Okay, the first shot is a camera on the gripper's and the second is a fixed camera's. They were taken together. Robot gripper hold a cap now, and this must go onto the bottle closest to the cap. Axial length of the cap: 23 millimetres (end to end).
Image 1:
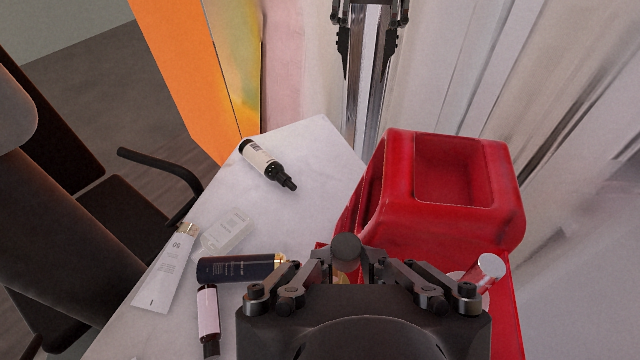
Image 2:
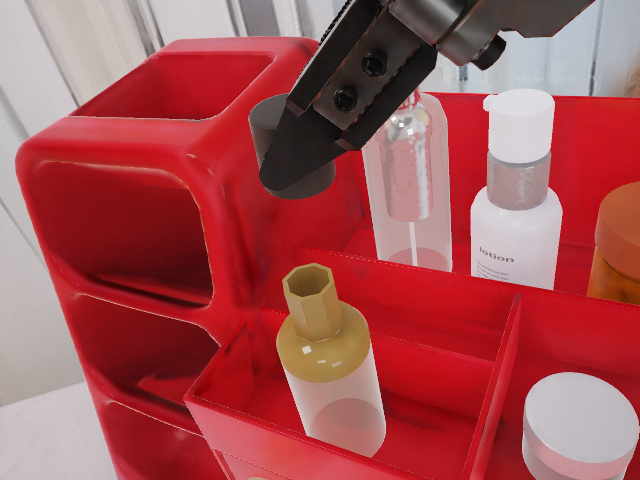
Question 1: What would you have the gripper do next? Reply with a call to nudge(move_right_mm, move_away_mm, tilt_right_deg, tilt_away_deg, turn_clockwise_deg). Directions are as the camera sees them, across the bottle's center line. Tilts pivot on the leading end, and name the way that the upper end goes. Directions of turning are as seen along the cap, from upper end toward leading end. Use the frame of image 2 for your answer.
nudge(-5.1, -8.5, -3, 2, 0)
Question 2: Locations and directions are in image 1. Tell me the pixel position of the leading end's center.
(345, 258)
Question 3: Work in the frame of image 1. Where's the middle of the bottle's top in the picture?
(331, 274)
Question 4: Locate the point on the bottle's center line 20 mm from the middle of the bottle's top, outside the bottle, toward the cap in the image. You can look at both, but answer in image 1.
(331, 264)
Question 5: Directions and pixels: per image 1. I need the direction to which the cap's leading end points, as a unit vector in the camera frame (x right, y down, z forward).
[0.04, 0.58, 0.81]
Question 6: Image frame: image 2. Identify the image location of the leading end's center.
(299, 179)
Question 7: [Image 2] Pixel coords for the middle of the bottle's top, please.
(308, 281)
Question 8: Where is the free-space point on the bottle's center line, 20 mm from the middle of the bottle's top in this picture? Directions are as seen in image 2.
(295, 232)
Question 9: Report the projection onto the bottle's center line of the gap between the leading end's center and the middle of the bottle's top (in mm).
32.5 mm
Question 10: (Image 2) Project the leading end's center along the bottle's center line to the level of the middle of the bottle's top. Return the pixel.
(319, 260)
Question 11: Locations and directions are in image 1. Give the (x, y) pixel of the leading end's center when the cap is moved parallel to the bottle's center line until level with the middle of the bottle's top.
(343, 275)
